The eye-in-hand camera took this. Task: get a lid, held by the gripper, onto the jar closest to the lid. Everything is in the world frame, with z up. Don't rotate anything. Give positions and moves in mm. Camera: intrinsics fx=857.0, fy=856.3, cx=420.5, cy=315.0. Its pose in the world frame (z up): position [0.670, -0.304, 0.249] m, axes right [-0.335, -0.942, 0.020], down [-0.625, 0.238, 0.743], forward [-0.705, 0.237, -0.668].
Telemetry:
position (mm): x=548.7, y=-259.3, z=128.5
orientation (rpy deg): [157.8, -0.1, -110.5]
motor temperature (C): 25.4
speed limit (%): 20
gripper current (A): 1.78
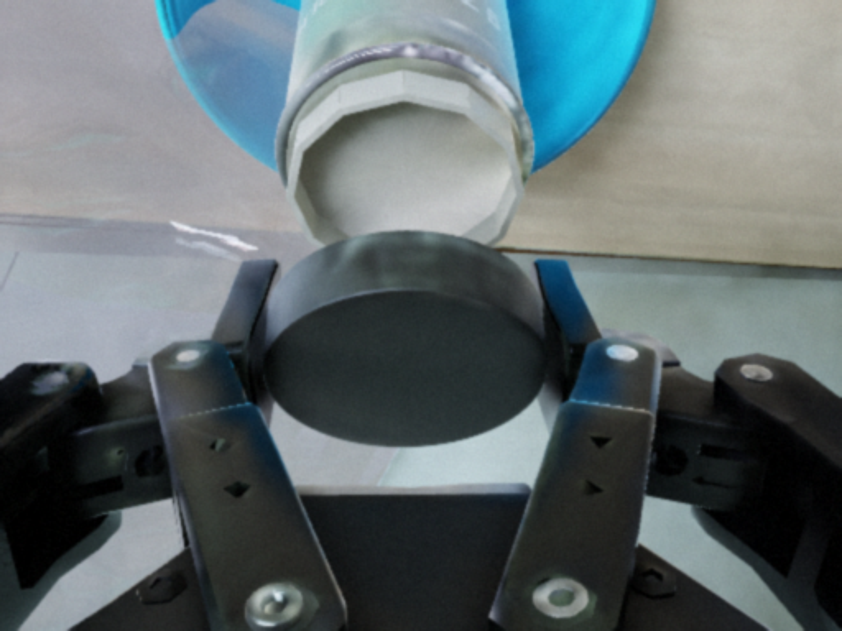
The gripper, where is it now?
x=548.7, y=-259.3, z=128.5
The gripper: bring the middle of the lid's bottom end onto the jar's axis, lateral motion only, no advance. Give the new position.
x=562.0, y=-264.4, z=128.5
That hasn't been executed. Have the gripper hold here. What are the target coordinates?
x=548.7, y=-259.3, z=128.5
